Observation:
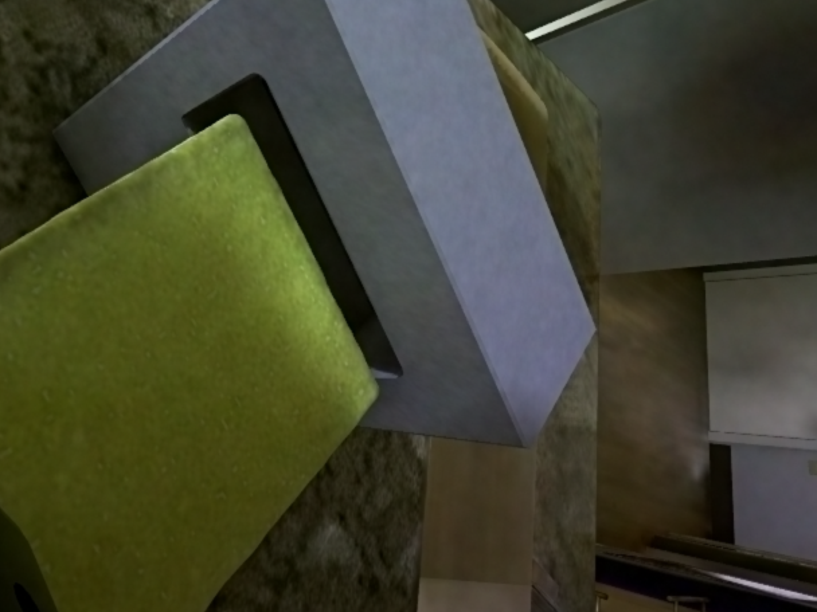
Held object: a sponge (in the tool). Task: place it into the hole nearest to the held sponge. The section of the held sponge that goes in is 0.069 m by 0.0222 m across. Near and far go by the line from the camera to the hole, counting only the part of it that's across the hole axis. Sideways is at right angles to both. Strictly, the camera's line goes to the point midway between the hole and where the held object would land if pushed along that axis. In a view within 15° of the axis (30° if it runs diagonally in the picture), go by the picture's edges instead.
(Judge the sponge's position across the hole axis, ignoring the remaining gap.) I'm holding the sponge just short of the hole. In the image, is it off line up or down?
down
